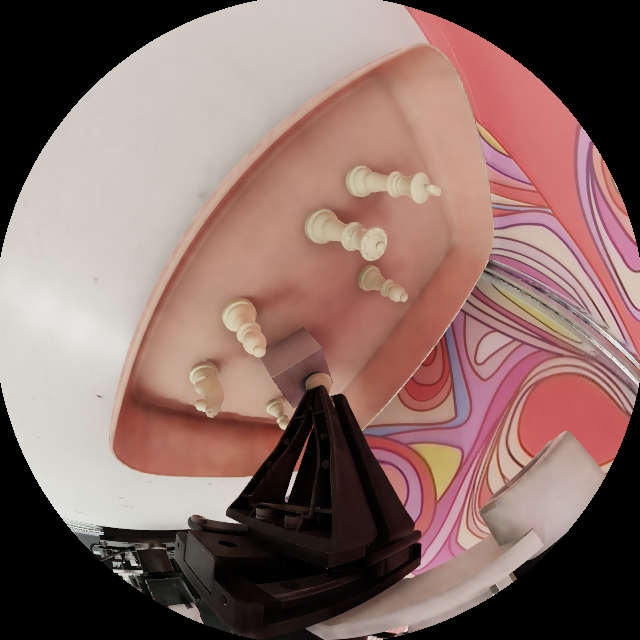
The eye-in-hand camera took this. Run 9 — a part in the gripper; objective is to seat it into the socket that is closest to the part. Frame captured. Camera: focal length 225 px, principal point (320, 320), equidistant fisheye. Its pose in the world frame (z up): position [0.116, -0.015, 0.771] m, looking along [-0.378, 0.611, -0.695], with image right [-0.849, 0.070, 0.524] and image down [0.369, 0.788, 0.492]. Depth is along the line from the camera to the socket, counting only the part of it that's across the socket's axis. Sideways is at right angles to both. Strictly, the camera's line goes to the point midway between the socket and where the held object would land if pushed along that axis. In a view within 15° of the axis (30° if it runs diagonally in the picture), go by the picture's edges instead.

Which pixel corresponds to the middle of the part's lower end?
(318, 382)

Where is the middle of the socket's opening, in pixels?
(311, 382)

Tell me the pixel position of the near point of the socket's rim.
(306, 375)

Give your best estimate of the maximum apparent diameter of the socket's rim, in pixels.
28 px

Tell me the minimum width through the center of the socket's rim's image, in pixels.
15 px

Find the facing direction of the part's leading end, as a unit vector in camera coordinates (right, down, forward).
[-0.22, -0.48, 0.85]

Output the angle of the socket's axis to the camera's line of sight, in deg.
56.4°

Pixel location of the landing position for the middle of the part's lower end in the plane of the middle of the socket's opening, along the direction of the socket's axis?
(313, 376)

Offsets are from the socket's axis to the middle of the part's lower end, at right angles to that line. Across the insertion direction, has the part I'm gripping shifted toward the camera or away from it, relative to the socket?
It has shifted toward the camera.

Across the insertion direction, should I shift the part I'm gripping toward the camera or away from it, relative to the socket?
I should shift it away from the camera.

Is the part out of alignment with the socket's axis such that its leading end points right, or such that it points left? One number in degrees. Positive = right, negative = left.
15.0

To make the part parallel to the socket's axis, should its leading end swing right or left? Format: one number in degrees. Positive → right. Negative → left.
-15.0

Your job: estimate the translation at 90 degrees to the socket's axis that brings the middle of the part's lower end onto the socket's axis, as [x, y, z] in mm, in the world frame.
[1.8, 4.4, 0.0]

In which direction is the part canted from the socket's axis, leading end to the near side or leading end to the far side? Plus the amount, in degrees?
Far side, 12.6°

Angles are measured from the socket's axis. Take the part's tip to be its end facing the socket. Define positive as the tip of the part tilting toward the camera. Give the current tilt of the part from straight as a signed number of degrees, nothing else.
-12.6

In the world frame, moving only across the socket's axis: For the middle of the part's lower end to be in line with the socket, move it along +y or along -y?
+y

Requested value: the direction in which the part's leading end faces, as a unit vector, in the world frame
[-0.31, 0.13, -0.94]

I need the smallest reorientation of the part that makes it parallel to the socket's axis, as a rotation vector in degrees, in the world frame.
[-7, -18, 0]
